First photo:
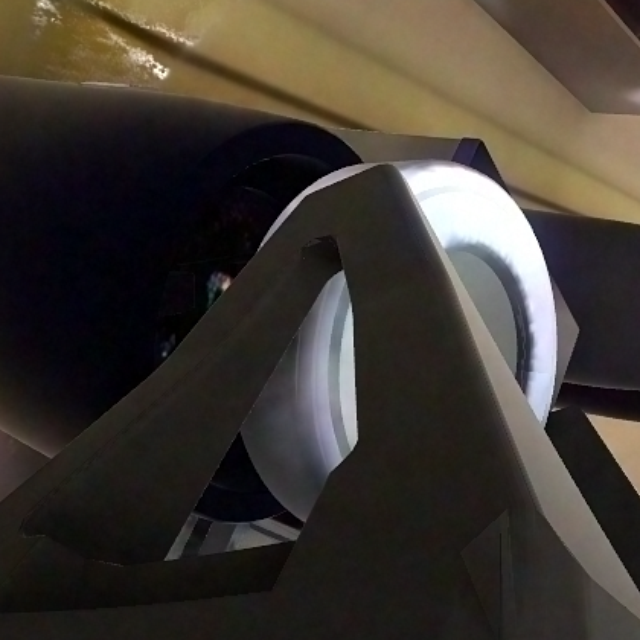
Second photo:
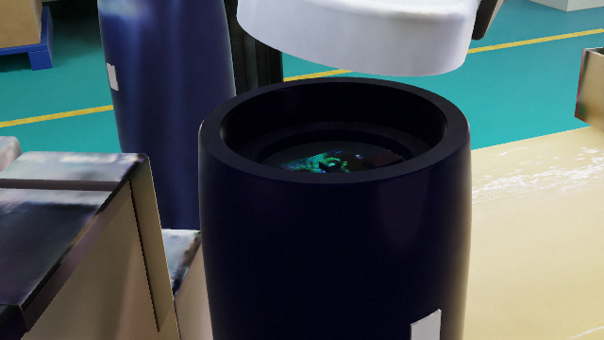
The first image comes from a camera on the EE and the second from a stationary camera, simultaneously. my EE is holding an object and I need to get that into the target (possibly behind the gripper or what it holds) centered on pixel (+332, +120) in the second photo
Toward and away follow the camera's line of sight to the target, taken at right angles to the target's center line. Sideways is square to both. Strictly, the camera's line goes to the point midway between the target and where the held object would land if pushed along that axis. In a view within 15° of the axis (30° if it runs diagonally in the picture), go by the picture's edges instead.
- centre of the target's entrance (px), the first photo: (285, 328)
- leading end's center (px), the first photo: (383, 352)
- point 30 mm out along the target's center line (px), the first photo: (429, 363)
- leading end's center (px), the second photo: (351, 31)
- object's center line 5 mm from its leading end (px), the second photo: (355, 12)
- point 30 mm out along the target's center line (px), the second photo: (330, 11)
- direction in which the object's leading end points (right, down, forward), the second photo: [-0.16, 0.86, 0.49]
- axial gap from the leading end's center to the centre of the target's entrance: 24.4 mm
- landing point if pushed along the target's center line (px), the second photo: (351, 117)
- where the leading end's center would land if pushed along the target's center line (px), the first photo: (266, 322)

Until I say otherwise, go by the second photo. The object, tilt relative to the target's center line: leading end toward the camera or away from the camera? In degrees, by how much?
away, 2°

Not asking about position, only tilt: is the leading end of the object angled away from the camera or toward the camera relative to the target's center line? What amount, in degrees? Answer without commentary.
away, 2°

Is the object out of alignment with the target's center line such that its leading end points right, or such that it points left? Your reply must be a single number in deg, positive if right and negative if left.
-12

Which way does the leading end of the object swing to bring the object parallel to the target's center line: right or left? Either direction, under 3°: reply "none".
right

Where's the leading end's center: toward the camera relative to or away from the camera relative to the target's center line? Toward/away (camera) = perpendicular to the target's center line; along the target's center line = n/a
away

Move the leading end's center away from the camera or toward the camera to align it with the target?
toward
